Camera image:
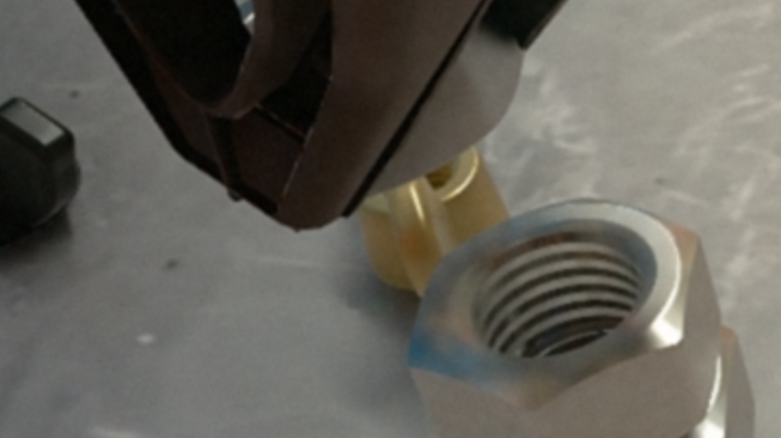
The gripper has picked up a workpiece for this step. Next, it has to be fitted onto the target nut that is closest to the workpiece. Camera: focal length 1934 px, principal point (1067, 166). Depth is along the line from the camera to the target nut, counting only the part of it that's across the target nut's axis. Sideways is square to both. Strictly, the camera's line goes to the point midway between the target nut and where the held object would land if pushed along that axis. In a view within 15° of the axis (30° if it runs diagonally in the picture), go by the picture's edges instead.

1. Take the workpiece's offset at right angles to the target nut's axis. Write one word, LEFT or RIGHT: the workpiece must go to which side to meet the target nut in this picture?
RIGHT
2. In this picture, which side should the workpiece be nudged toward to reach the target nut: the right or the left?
It should be nudged toward the right.
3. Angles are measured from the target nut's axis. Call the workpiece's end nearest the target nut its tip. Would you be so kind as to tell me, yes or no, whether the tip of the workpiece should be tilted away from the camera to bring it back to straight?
Yes
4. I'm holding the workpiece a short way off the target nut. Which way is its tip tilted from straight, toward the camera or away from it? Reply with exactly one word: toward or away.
toward
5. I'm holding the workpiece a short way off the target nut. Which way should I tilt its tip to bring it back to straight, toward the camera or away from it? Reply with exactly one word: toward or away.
away
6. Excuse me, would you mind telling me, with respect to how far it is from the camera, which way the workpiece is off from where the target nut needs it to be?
Too far from the camera
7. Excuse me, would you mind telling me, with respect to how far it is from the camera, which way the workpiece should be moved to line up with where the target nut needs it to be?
Nearer the camera
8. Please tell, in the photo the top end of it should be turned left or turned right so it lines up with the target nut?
right
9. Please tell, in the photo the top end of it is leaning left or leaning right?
left
